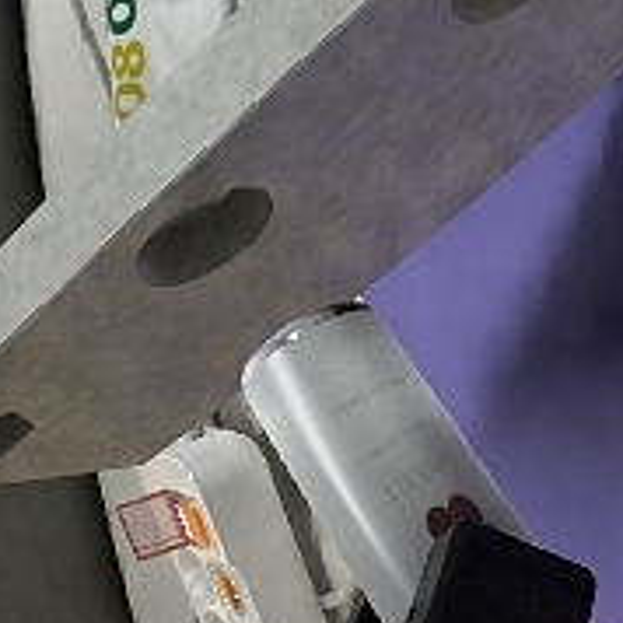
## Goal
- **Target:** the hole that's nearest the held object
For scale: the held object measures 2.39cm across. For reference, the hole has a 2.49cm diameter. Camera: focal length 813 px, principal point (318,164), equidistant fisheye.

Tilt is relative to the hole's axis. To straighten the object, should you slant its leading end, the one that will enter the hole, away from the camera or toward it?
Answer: toward
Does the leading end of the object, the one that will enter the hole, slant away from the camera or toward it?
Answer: away
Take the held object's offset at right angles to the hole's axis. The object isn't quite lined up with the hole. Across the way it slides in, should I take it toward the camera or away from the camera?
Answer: toward
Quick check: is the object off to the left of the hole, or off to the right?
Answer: It's off to the right.
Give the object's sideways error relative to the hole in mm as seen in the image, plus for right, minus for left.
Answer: +4.6 mm
